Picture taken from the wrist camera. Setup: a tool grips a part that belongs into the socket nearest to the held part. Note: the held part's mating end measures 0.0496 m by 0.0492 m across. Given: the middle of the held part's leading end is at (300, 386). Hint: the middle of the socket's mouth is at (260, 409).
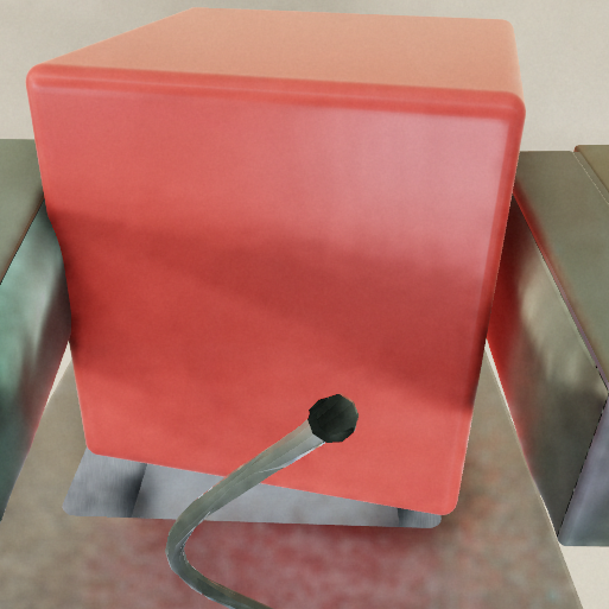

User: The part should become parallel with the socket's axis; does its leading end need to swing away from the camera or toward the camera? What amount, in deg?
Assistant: 0°
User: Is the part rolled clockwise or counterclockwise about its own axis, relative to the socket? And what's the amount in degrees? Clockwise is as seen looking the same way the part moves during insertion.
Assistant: Clockwise, 11°
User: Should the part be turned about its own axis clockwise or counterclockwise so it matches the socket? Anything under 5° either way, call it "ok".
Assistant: Counterclockwise
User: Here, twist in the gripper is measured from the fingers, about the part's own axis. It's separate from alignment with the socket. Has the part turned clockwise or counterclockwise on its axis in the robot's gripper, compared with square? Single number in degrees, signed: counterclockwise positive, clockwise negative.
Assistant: -13
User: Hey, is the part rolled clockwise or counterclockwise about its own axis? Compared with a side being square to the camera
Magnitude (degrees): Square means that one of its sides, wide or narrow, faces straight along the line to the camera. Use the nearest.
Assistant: Clockwise, 12°
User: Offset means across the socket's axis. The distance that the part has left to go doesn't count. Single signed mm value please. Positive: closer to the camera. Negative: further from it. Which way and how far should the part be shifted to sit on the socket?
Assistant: -2.1
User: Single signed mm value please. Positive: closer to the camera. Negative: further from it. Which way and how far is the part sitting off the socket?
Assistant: 2.1
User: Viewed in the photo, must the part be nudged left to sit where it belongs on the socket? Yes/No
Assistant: Yes
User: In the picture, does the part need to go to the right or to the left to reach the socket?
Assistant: It needs to go to the left.
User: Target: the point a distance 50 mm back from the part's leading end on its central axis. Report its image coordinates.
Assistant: (308, 37)
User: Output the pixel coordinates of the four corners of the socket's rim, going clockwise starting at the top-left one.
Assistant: (137, 328), (403, 334), (443, 528), (57, 515)
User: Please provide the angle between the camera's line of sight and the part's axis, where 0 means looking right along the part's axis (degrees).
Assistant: 56°
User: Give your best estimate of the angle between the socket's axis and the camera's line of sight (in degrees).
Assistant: 55°
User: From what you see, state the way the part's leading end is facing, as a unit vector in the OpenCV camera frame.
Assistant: [0.00, 0.85, 0.53]
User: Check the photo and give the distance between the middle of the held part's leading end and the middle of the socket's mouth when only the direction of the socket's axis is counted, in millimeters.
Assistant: 6.0 mm
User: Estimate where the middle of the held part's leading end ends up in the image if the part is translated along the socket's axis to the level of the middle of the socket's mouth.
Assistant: (299, 417)
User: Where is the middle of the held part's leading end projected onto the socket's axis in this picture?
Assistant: (260, 378)
